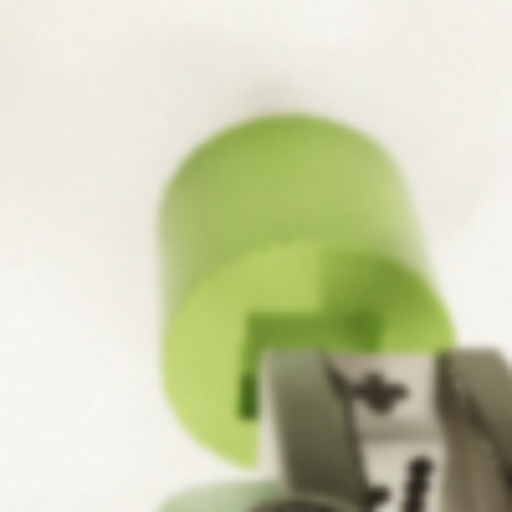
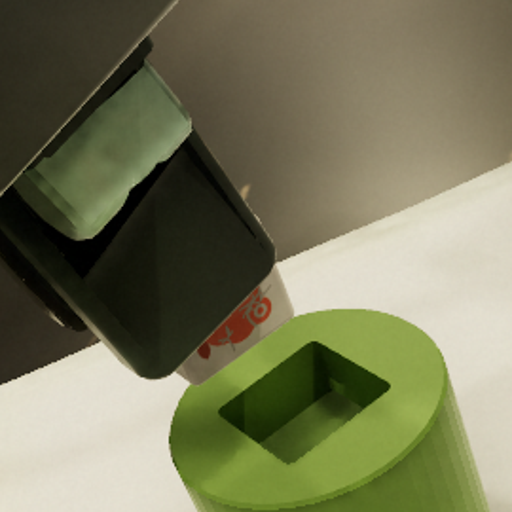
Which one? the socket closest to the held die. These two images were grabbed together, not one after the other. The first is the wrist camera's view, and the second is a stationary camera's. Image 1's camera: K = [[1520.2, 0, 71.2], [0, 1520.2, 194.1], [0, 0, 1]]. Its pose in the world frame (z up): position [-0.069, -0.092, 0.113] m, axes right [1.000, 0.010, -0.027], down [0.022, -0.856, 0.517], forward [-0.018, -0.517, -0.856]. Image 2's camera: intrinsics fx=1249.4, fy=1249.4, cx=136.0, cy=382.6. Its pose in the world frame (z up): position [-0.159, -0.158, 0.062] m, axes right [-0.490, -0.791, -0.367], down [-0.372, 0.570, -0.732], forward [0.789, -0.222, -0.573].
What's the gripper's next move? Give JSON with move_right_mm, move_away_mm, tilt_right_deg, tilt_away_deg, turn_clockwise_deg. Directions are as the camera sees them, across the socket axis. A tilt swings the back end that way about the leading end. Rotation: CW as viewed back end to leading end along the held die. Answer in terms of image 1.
{"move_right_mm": -5.0, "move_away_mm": 4.7, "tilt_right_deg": -1, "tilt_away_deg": 0, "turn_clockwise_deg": -1}

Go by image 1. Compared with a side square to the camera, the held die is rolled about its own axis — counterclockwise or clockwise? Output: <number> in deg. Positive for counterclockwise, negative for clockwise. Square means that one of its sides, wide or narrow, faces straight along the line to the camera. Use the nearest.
-17
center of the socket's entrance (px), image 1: (308, 368)
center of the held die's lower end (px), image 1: (358, 404)
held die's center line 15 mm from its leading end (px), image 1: (378, 491)
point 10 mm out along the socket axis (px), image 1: (317, 419)
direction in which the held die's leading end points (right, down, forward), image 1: [0.02, -0.51, 0.86]
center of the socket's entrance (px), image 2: (301, 399)
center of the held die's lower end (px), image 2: (215, 332)
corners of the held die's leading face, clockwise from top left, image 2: (135, 346), (232, 277), (300, 317), (197, 392)
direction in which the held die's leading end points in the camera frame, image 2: [0.38, 0.73, 0.57]
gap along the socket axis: 14.2 mm
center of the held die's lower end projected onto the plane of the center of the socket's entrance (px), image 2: (251, 413)
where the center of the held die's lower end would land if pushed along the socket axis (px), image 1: (343, 332)
